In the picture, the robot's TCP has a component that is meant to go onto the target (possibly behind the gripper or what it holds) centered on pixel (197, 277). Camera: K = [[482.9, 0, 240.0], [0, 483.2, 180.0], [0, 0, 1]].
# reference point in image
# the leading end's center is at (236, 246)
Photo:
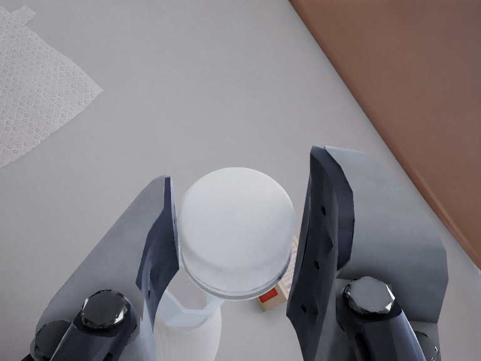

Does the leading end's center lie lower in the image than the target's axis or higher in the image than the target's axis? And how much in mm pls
0.1 mm lower

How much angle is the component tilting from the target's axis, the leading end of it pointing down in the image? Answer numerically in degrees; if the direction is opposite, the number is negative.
0
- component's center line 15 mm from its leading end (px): (235, 224)
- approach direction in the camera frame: [-0.44, 0.46, 0.77]
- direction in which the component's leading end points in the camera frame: [0.00, 0.51, 0.86]
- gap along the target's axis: 30.2 mm
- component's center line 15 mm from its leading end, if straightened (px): (260, 226)
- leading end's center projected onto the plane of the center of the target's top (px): (197, 277)
